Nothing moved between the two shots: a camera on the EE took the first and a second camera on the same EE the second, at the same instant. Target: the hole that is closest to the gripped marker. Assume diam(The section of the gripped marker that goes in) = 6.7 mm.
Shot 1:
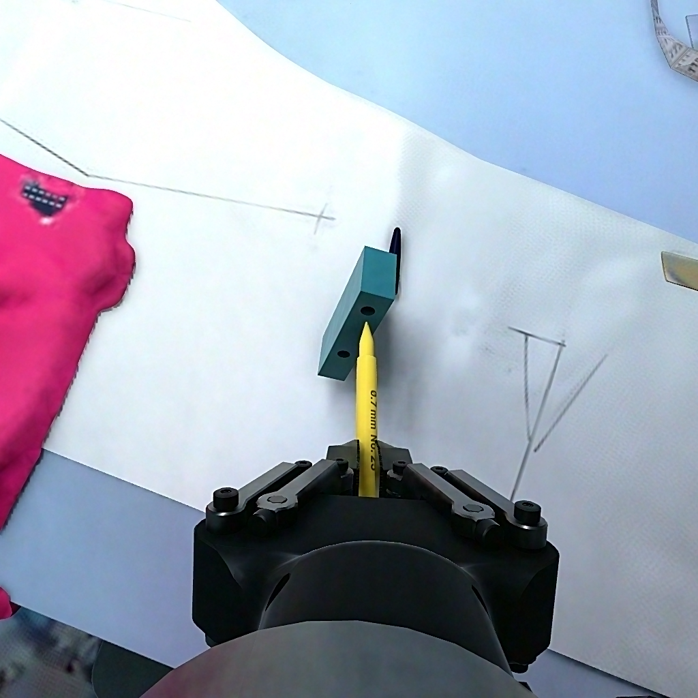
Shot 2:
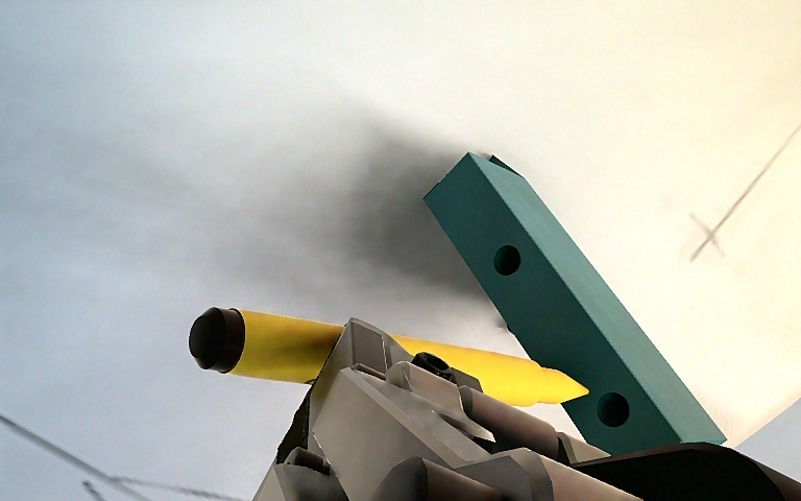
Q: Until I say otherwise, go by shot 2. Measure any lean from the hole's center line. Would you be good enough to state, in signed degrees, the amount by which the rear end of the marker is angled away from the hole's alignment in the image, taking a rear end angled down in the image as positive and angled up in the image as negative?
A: -2°

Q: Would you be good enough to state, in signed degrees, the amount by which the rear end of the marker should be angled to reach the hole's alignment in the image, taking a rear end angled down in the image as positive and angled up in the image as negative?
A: +2°

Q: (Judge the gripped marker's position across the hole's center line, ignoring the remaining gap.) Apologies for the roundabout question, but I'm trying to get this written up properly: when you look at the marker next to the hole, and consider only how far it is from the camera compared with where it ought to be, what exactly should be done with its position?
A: Move it closer to the camera

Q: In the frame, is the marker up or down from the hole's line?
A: It's up from the line in the frame.

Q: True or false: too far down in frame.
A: False

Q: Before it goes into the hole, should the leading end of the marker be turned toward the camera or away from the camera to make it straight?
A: away
